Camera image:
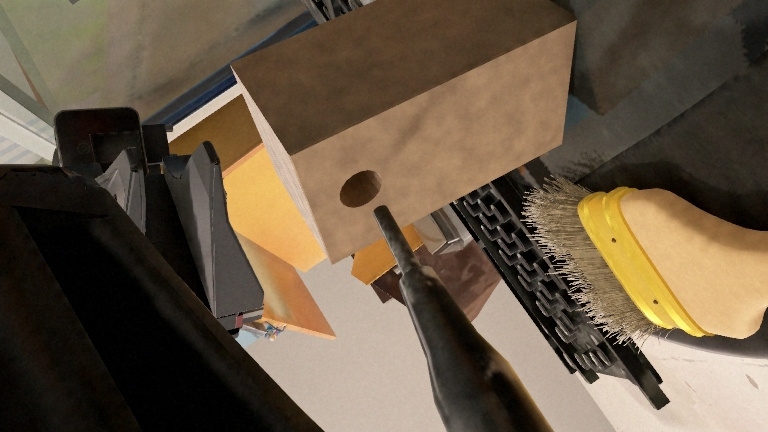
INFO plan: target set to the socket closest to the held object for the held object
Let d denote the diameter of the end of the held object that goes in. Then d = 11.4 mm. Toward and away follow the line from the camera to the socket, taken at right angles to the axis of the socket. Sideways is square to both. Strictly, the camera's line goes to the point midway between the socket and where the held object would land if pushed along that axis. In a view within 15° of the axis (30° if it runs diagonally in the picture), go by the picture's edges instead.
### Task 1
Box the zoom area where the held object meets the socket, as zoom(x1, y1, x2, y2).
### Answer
zoom(290, 80, 530, 320)
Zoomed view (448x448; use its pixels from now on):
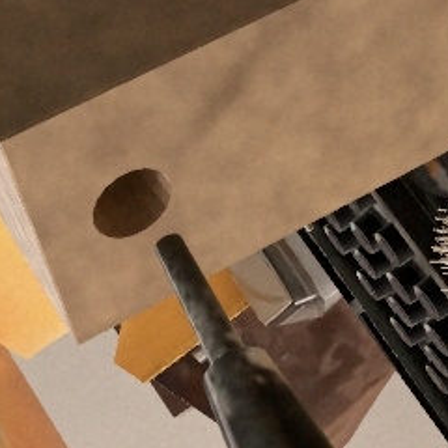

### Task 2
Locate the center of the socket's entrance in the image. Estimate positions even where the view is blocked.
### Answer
(132, 204)

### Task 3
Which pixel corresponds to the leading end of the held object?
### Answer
(168, 244)

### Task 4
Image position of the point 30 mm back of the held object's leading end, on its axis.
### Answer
(258, 412)

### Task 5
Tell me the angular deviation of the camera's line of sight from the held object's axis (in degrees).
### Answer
53°

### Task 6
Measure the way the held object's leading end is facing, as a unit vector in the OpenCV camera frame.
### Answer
[-0.38, -0.71, 0.60]

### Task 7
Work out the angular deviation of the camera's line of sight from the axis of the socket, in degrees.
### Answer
49°

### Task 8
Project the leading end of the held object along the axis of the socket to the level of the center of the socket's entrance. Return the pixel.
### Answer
(138, 204)

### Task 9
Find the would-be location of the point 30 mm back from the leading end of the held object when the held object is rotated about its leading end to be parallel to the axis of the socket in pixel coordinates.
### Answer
(280, 395)

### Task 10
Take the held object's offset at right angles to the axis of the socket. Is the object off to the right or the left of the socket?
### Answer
It's off to the right.

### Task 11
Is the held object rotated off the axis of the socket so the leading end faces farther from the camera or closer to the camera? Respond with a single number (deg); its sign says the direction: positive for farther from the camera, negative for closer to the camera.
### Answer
-1

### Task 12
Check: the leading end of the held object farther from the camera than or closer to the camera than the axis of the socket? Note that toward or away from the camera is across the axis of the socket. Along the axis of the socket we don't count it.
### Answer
Farther

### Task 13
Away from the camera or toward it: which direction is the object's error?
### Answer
Away from the camera.

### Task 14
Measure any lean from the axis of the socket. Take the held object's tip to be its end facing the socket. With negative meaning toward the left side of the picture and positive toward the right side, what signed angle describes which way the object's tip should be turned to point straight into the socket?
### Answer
-7°

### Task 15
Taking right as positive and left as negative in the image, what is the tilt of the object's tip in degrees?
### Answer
7°
